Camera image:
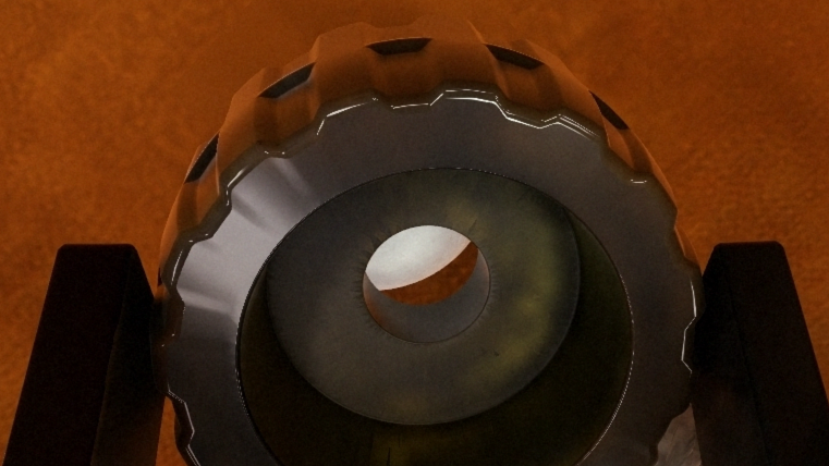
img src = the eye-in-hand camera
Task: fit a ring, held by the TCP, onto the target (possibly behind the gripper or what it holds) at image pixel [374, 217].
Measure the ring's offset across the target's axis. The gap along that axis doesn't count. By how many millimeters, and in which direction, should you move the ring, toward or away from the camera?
2.0 mm toward the camera
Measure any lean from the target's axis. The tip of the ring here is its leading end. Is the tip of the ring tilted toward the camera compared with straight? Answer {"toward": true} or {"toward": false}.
{"toward": false}
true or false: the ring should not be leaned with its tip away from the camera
true
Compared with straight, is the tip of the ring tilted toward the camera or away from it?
The tip is tilted 5° away from the camera.
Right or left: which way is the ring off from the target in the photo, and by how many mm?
Right, 5.7 mm
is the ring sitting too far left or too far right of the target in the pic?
too far right
